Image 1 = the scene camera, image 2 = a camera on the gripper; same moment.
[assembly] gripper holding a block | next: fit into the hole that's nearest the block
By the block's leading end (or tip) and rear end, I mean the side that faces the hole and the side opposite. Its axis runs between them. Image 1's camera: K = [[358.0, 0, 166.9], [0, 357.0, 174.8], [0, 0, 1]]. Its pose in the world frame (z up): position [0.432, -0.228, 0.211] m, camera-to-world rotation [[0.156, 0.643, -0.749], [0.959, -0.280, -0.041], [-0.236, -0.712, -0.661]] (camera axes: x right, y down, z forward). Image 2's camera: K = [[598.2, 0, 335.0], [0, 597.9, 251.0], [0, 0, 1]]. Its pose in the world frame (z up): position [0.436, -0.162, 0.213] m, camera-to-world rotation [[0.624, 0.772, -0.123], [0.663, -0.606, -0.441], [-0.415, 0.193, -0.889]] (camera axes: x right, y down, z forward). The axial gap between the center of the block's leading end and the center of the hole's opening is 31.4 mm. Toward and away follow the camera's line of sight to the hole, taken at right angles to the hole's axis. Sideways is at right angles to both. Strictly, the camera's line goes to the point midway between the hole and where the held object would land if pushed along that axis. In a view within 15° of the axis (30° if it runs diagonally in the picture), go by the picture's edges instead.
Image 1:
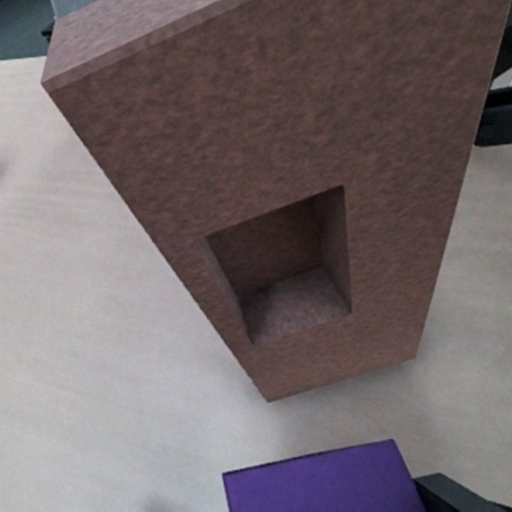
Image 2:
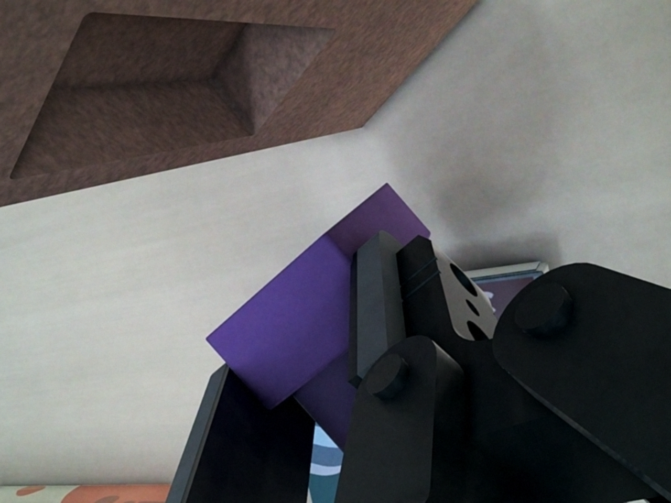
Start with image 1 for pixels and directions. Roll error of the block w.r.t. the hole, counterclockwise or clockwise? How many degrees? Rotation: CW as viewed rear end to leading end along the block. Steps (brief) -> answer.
Across its leading end, its midline runs from [221, 473] to [348, 446]
Matched to the hole, that would run from [223, 473] to [350, 446]
So it's rolled about 13° clockwise
=> clockwise, 13 degrees

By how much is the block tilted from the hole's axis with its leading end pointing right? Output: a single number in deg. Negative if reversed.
3

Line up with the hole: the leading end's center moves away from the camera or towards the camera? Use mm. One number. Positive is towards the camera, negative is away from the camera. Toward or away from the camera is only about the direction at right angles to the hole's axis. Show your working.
Image 1: leading end at [285, 460], hole at [287, 284]
Image 2: leading end at [311, 247], hole at [197, 93]
Let g be the gap along the axis, d the offset away from image 1's camera, and s the offset to the right in image 1
s ≈ -16.7 mm
In image 1 it looks 37.2 mm out along the axis: 0.89 g + 0.45 d + 0.04 s = 37.2
In image 2 it looks -1.7 mm across the axis (right is positive): 0.55 d + 0.83 s = -1.7
Solving: g = 31.4 mm, d = 22.1 mm
=> 22.1

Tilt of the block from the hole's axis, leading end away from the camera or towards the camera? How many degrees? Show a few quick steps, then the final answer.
If it were straight, the block would be seen about 82° from end-on
It's seen about 90° from end-on
Its rear end leans 90 - 82 = 8° away from the camera, so its leading end points towards the camera
=> towards, 8 degrees

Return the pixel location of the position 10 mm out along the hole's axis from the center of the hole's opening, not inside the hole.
[304, 319]

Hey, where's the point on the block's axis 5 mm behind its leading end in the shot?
[293, 486]

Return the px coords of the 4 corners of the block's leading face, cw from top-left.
[221, 472], [321, 451], [395, 438], [221, 475]

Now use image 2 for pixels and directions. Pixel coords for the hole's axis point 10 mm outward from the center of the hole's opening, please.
[230, 133]

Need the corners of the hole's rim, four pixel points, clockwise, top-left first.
[85, 11], [336, 28], [254, 135], [7, 180]

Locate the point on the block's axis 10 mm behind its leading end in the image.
[340, 280]

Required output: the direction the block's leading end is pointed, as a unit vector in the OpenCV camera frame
[-0.66, -0.75, -0.02]

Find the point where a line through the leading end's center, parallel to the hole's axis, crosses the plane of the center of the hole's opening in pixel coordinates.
[227, 141]

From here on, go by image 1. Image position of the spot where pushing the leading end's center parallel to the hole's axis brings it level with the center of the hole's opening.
[244, 335]
